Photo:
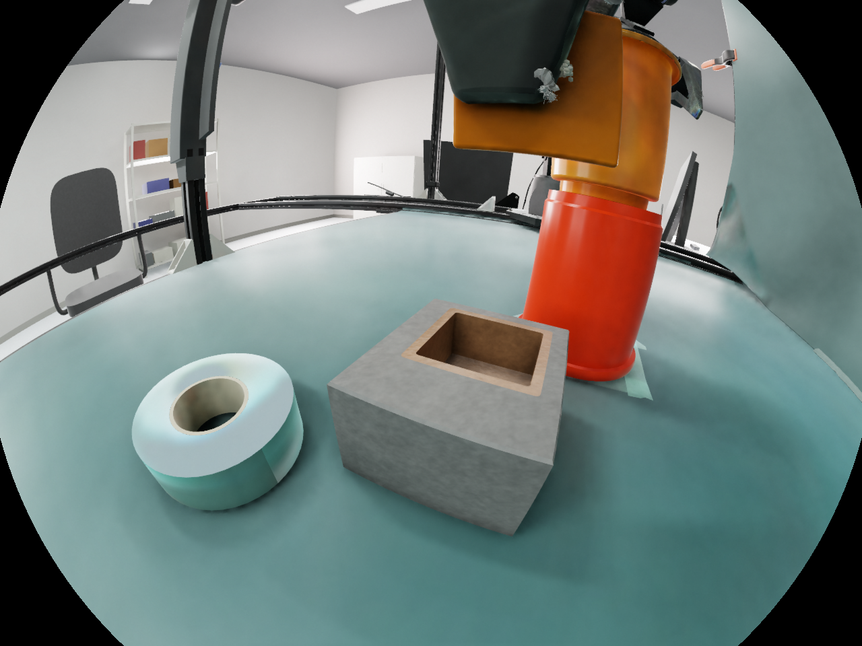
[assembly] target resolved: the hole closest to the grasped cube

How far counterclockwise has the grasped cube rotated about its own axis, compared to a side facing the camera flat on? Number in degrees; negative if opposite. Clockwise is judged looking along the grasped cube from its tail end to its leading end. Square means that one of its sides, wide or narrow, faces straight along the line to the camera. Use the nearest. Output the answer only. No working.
5
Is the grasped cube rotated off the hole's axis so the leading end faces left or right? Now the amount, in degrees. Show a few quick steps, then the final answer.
Leading end at (530, 154)
10 mm back along its center line: (532, 101)
If it were straight, that would be at (533, 103)
The difference has a component of 1.3 px left
At about 5.65 px/mm, that's 1.3 / 5.65 = 0.2 mm
Its tail end leans asin(0.2 / 10) = 1° that way, so its leading end points right
So: 1 degree right
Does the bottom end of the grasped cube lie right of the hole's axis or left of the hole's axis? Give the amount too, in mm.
4.0 mm right
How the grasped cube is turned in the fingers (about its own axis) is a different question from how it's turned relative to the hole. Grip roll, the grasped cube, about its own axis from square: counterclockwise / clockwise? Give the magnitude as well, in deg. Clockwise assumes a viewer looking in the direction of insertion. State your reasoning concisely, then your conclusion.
Across its leading end, its midline runs from (461, 149) to (595, 164)
Square in the fingers, that would run from (465, 149) to (598, 165)
So it's rolled about 13° counterclockwise
So: 13 degrees counterclockwise
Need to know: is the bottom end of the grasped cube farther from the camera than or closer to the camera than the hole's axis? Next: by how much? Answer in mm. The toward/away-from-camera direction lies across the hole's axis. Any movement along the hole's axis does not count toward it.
11.8 mm closer
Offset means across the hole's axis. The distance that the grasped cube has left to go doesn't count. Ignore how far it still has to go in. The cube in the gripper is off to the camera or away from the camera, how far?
To the camera, 11.8 mm.
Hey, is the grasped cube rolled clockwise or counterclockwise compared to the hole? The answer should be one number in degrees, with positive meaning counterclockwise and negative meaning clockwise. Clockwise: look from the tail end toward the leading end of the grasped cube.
13
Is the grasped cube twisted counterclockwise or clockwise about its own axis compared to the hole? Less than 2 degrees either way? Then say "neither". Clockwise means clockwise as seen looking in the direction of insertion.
counterclockwise
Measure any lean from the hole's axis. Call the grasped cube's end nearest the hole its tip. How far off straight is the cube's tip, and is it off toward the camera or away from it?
6°, away from the camera
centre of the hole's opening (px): (486, 342)
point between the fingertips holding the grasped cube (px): (525, 89)
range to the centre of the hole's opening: 8.0 cm
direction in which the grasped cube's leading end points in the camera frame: [0.00, 0.85, 0.53]
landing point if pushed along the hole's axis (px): (498, 370)
